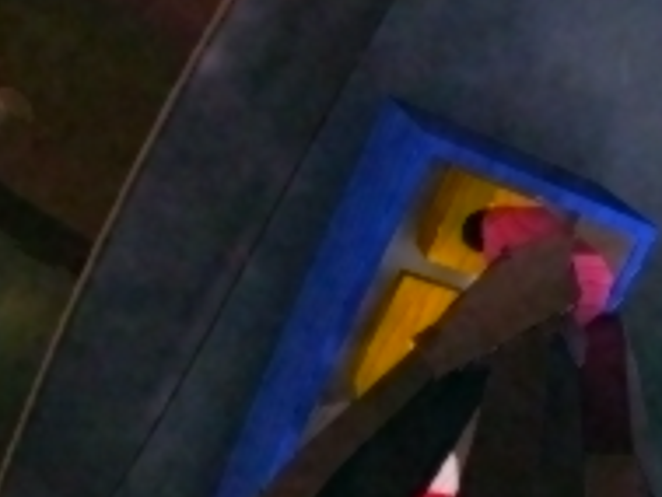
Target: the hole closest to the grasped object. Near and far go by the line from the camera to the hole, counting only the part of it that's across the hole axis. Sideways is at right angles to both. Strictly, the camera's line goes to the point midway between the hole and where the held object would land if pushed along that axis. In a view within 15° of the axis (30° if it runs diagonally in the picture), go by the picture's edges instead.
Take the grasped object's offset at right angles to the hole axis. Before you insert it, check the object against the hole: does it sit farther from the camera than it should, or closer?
Closer
